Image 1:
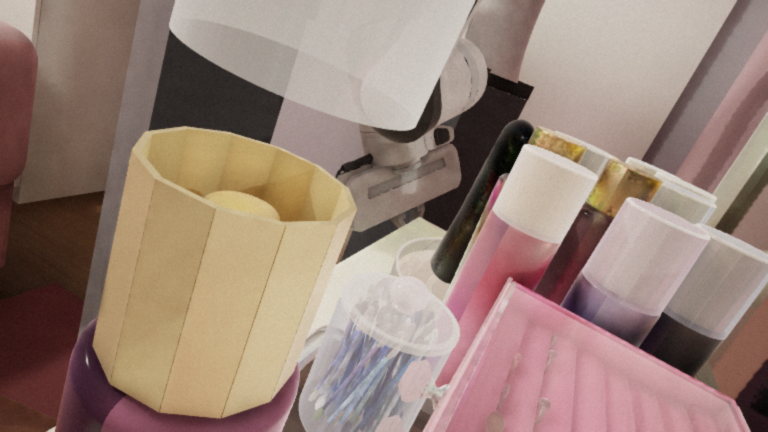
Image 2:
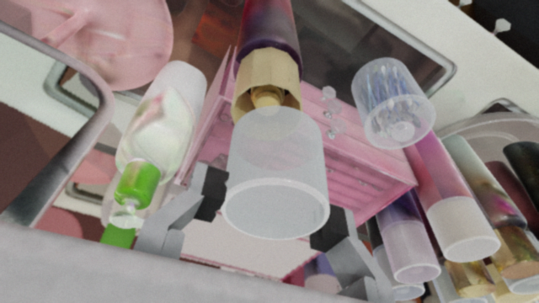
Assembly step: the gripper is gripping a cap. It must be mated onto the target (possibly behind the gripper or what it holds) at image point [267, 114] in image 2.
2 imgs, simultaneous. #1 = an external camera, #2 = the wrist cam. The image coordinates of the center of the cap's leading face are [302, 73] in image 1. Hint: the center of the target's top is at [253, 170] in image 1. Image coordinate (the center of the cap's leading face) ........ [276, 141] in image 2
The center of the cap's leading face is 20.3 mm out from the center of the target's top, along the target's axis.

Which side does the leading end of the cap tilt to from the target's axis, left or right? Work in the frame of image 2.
right
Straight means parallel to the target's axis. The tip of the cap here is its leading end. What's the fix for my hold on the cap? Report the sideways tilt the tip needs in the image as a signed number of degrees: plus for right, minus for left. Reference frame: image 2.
-2°
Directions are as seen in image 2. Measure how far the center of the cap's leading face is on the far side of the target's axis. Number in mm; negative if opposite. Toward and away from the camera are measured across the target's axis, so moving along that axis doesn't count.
+3.0
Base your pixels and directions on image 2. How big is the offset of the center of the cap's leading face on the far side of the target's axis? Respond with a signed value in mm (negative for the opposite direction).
+3.0
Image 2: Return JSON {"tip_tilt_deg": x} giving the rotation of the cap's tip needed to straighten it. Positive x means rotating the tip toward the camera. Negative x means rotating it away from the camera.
{"tip_tilt_deg": -3}
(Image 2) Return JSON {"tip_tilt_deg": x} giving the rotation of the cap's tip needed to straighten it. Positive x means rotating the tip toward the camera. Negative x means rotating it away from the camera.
{"tip_tilt_deg": -3}
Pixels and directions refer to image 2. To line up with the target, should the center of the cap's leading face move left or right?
left
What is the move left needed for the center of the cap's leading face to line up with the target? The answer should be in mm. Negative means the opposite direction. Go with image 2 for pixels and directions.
+5.5
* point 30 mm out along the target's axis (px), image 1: [299, 17]
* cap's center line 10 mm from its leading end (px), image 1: [320, 23]
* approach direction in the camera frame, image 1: [-0.36, 0.87, 0.34]
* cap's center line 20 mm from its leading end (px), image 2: [275, 169]
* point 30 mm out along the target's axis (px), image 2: [266, 149]
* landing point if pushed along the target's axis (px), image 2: [276, 118]
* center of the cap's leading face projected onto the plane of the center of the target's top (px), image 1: [272, 167]
